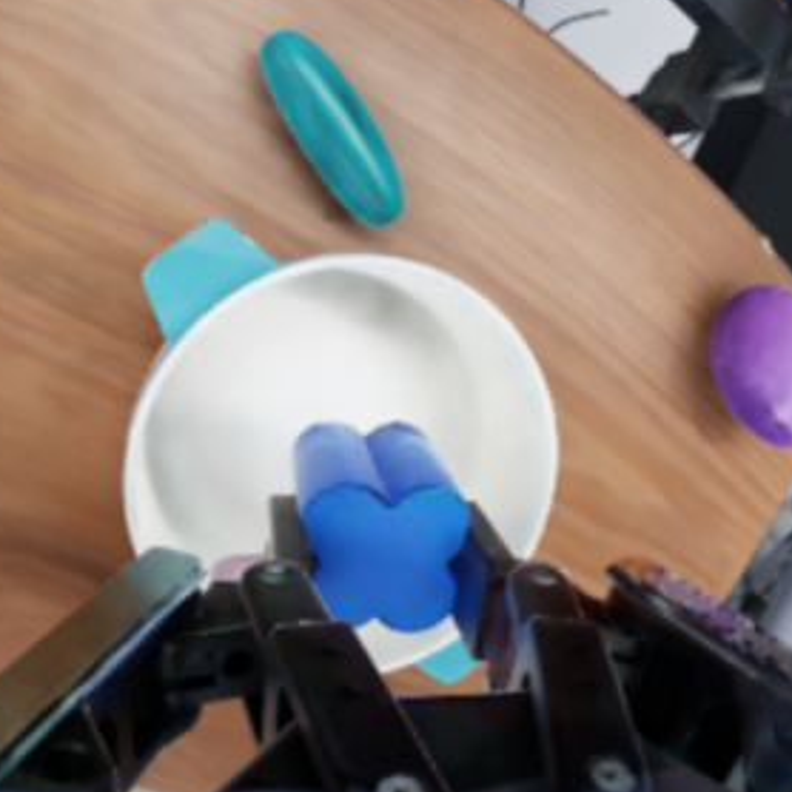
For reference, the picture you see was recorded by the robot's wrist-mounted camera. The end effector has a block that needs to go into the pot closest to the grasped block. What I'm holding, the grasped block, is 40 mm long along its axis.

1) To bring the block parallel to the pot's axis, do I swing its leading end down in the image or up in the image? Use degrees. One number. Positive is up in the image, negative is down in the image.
-5

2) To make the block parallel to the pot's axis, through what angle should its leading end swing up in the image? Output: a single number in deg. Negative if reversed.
-5

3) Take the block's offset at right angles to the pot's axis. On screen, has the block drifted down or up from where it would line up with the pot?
Up

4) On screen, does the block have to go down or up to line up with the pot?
Down

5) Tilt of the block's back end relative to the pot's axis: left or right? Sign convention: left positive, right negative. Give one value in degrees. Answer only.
8

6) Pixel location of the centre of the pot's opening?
x=358, y=488

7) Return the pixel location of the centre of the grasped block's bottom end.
x=359, y=486

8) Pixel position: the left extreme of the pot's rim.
x=134, y=497

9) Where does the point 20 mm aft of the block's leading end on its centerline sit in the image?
x=370, y=521

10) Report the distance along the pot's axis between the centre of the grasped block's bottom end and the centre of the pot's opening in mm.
5.9 mm

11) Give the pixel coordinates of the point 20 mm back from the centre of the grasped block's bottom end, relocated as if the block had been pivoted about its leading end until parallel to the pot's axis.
x=382, y=513

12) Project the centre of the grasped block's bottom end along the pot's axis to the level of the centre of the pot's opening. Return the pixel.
x=353, y=479

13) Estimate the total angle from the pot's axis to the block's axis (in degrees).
10
